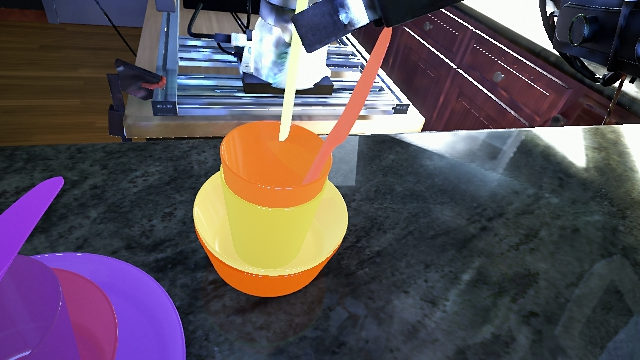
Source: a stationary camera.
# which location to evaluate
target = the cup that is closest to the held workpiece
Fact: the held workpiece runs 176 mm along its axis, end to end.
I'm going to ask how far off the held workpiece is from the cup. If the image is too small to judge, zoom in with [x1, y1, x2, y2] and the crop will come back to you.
[150, 0, 360, 210]
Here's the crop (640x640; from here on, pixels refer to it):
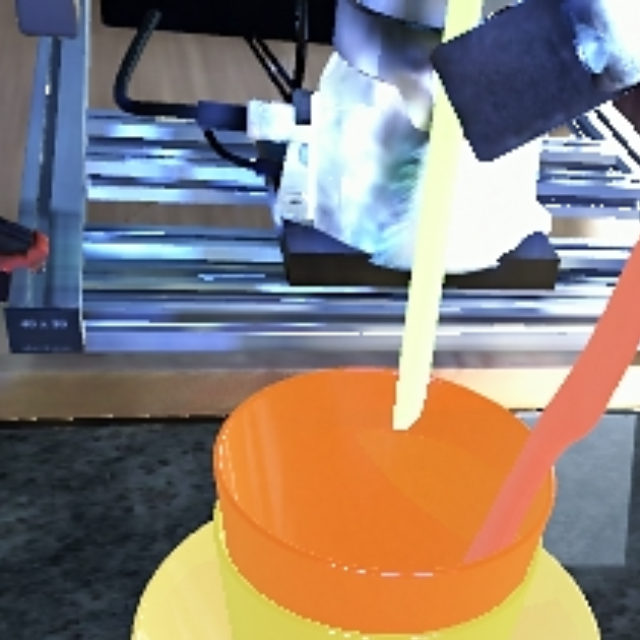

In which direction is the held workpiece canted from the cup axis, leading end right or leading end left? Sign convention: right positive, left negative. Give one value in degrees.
-1

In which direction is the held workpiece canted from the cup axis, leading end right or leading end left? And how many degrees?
1 degree left

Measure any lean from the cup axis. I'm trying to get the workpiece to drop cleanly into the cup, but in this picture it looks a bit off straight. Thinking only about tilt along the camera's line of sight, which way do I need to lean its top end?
Toward the camera

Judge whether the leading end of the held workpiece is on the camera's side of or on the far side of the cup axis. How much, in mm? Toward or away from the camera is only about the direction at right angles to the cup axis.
4.3 mm to the far side

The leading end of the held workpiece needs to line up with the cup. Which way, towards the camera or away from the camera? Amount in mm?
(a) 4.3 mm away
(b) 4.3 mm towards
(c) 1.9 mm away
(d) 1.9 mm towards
b

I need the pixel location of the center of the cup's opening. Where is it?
x=390, y=460

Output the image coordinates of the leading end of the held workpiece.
x=403, y=425

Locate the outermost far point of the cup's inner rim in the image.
x=399, y=374

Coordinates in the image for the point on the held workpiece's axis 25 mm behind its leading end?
x=416, y=321

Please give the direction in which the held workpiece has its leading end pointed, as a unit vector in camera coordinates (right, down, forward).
[-0.17, 0.83, 0.54]

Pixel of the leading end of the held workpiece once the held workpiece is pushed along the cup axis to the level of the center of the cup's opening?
x=400, y=450
